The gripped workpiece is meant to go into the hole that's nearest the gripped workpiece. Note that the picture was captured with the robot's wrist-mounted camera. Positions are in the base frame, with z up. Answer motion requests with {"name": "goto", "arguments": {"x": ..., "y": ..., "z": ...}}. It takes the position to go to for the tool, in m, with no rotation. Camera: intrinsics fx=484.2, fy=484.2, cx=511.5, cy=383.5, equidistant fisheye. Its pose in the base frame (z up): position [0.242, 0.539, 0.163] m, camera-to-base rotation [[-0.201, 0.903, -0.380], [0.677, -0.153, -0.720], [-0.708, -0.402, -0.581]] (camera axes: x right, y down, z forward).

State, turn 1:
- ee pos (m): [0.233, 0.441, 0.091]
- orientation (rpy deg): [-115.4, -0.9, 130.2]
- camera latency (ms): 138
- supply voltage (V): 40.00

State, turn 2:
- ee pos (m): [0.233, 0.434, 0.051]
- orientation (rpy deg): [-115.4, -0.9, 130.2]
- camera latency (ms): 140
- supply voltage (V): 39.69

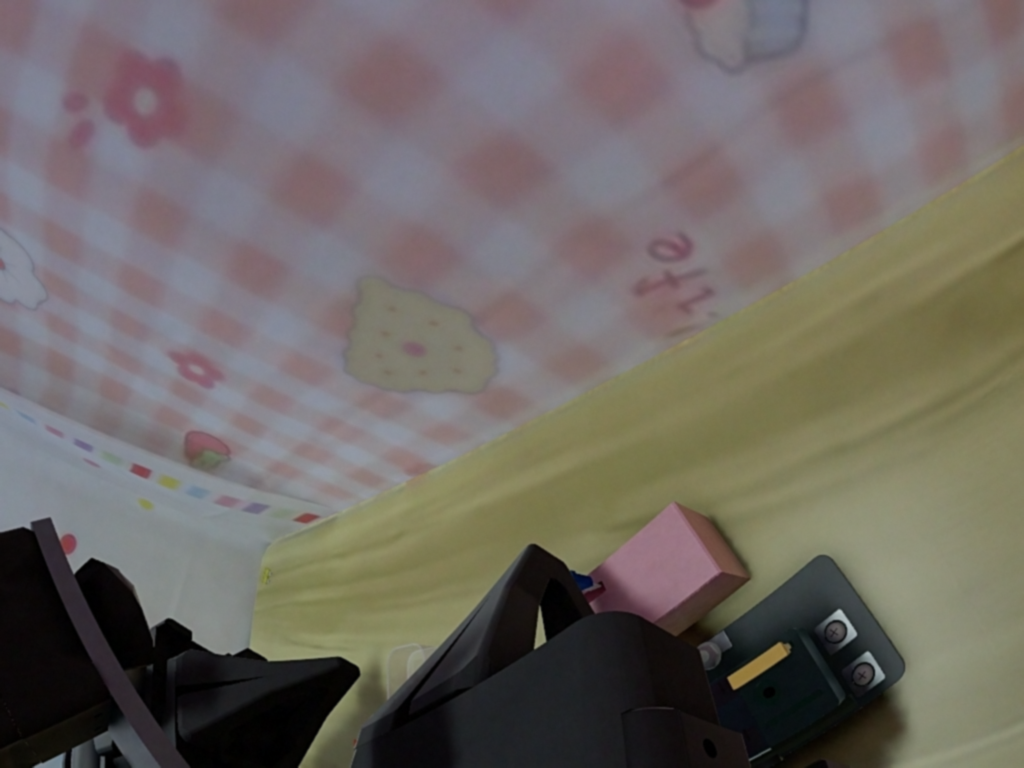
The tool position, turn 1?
[0.233, 0.441, 0.091]
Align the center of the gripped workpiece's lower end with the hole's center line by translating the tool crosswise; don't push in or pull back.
{"name": "goto", "arguments": {"x": 0.236, "y": 0.434, "z": 0.051}}
